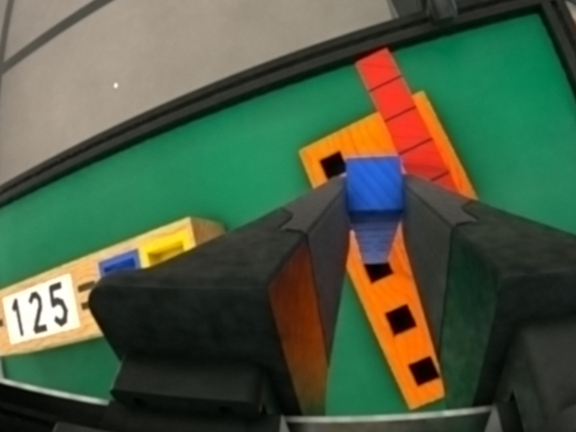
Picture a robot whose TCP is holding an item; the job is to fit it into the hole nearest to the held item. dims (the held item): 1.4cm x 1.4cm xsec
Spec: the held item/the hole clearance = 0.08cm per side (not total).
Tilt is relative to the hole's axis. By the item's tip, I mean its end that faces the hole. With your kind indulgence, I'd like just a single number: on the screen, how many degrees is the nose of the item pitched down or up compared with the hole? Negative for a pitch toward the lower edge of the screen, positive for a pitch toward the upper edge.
-5°
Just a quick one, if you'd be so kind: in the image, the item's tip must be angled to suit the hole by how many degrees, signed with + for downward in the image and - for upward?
-5°
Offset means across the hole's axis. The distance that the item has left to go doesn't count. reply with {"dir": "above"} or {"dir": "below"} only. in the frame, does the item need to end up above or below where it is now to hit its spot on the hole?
{"dir": "below"}
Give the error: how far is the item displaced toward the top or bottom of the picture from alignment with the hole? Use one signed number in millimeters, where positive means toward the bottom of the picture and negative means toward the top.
-9.5 mm
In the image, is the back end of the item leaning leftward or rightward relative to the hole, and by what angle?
Rightward, 10°
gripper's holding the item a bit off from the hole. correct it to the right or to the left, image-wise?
to the left
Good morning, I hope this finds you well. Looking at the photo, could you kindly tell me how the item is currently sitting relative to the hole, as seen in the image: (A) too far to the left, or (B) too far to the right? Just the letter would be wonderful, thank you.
B
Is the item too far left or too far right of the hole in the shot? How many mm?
Right, 3.9 mm
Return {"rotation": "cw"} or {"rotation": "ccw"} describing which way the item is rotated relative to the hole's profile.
{"rotation": "cw"}
